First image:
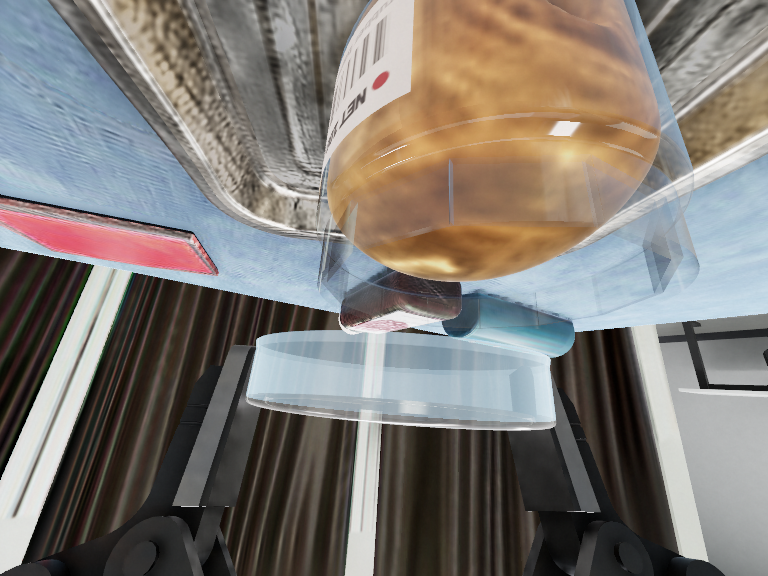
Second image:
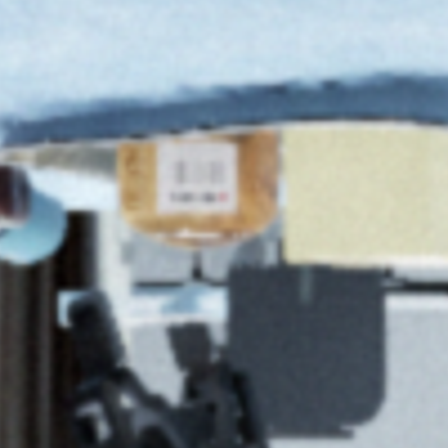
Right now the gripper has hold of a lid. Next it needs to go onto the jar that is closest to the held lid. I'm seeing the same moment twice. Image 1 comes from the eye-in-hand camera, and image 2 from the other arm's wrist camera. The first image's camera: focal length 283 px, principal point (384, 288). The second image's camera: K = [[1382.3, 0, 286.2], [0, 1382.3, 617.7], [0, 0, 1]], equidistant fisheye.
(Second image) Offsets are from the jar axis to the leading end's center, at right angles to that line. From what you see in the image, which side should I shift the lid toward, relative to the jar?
The right

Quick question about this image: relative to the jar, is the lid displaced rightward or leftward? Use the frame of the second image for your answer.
It's displaced leftward.
